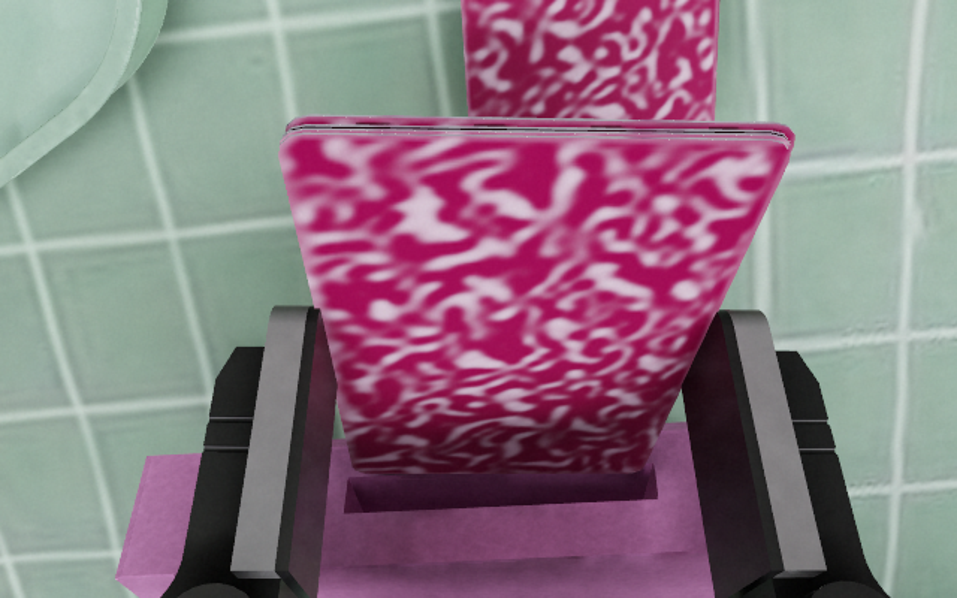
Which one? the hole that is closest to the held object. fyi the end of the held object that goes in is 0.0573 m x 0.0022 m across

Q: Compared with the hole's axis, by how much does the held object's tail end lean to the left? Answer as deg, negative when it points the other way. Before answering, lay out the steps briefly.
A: Leading end at [498, 469]
50 mm back along its center line: [516, 326]
If it were straight, that would be at [485, 321]
The difference has a component of 30.0 px to the right
At about 6.77 px/mm, that's 30.0 / 6.77 = 4.4 mm
Its tail end leans asin(4.4 / 50) = 5° that way, so its leading end points to the left
Answer: -5

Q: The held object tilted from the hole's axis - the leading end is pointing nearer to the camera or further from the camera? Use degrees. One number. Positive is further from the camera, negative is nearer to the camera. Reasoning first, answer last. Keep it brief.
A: If it were straight, the held object would be seen about 25° from end-on
It's seen about 24° from end-on
Its tail end leans 25 - 24 = 1° nearer to the camera, so its leading end points further from the camera
Answer: 1

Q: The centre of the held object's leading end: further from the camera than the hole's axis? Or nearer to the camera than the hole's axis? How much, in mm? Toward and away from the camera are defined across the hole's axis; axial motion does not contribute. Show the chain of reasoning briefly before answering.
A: Leading end at [498, 469], hole at [500, 488]
Gap along the axis ≈ 4.1 mm
Pushed straight in, it lands at [499, 478]
Its miss has a component of 10.1 px further from the camera
Scale that way ≈ 4.63 px/mm
Offset = 10.1 / 4.63 = 2.2 mm
Answer: 2.2 mm further

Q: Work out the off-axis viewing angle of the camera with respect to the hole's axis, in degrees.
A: 24

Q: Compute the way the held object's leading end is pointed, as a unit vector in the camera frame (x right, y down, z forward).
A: [-0.03, 0.60, 0.80]

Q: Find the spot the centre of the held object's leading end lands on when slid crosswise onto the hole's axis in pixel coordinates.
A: [499, 479]
